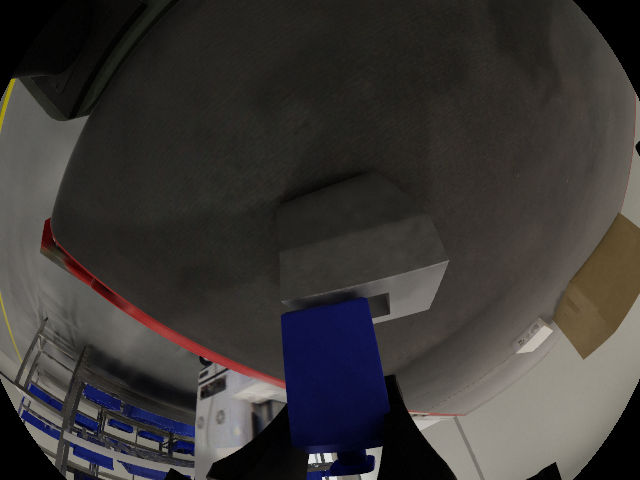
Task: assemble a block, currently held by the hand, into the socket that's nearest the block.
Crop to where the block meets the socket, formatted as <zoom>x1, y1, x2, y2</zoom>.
<zoom>120, 120, 450, 450</zoom>
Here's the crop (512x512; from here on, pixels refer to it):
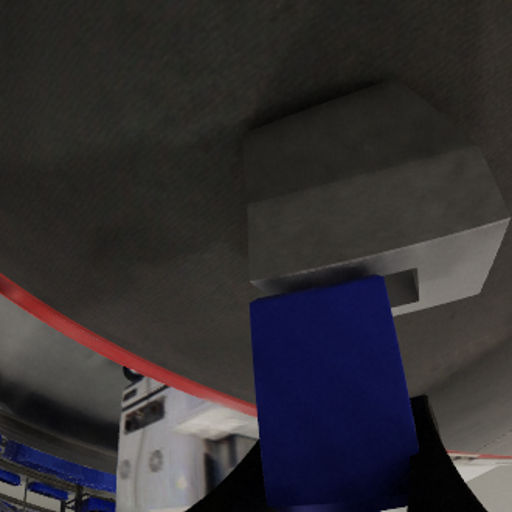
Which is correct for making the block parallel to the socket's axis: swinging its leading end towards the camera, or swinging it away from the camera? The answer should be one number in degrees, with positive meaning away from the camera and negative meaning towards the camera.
-0.9
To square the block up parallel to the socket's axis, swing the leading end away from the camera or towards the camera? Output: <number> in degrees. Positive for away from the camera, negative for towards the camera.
-0.9
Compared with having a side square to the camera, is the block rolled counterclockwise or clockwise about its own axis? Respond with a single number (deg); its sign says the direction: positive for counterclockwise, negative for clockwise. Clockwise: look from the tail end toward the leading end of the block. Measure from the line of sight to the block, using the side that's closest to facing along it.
+9.4
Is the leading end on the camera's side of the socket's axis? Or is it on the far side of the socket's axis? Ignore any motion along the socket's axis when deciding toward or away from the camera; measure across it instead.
Camera's side
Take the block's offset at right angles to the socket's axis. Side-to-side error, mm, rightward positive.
-14.9 mm
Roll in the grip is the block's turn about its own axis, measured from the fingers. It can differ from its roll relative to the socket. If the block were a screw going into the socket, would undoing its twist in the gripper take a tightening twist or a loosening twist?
It would take a loosening twist of 10.0 degrees.
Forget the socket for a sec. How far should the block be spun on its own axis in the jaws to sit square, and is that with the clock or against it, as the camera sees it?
10.0 degrees against the clock
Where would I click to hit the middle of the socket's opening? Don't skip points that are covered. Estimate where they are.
(364, 299)
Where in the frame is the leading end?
(327, 304)
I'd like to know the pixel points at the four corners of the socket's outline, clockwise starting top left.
(294, 294), (417, 267), (419, 301), (324, 321)
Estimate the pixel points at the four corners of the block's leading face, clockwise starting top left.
(249, 297), (380, 270), (389, 308), (288, 328)
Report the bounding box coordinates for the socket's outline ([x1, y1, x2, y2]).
[294, 267, 419, 321]
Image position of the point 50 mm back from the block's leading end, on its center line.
(347, 436)
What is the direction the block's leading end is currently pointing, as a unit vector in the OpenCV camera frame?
[-0.12, -0.79, 0.60]
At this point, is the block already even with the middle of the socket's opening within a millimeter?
No
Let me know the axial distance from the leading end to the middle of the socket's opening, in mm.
5.4 mm
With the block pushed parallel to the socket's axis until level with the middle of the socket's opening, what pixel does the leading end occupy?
(325, 291)
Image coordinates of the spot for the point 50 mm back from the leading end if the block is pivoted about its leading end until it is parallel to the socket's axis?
(345, 436)
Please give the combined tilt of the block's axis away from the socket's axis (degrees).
1.2 degrees
